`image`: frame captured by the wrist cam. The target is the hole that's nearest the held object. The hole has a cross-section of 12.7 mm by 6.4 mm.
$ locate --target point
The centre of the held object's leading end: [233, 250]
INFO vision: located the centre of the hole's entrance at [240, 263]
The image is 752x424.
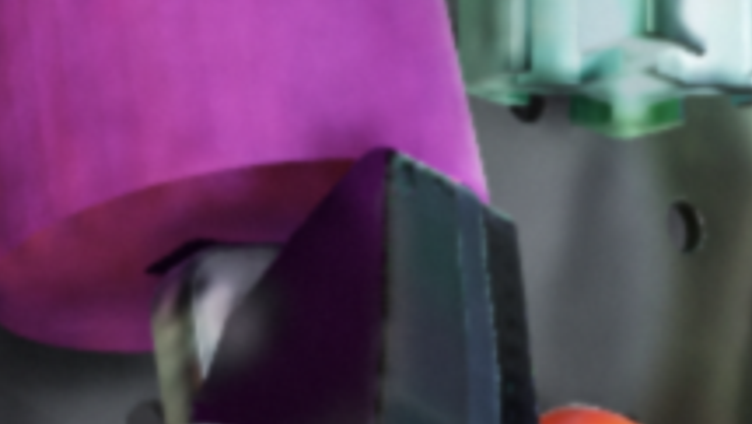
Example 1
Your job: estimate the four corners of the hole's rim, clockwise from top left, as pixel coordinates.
[138, 273], [194, 237], [338, 254], [282, 287]
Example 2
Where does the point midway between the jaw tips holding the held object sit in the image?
[359, 266]
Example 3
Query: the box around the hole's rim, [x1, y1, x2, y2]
[138, 237, 338, 287]
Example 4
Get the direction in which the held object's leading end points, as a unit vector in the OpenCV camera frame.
[-0.20, -0.92, 0.33]
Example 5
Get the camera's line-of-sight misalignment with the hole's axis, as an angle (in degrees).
70°
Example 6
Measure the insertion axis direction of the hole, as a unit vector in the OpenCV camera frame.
[-0.21, -0.88, 0.43]
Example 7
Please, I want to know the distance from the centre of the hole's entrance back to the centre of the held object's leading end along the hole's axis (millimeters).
1.2 mm
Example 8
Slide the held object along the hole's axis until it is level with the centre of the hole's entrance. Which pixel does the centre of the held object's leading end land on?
[231, 234]
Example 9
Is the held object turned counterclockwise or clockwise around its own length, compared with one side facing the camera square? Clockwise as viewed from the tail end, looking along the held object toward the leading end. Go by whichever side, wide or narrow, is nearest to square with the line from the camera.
clockwise
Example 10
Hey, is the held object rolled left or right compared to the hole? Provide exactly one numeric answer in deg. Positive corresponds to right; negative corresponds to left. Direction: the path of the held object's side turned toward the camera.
-10
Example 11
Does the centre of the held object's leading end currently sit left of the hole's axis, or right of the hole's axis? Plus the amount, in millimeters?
left, 0.3 mm
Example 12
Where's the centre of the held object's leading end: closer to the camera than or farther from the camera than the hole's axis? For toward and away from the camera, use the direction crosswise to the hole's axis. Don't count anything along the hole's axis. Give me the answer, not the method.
closer
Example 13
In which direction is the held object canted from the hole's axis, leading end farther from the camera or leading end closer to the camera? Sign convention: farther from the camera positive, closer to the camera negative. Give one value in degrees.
-6
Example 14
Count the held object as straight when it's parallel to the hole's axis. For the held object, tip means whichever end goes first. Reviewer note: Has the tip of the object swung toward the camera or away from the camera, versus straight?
The tip has swung 6° toward the camera.
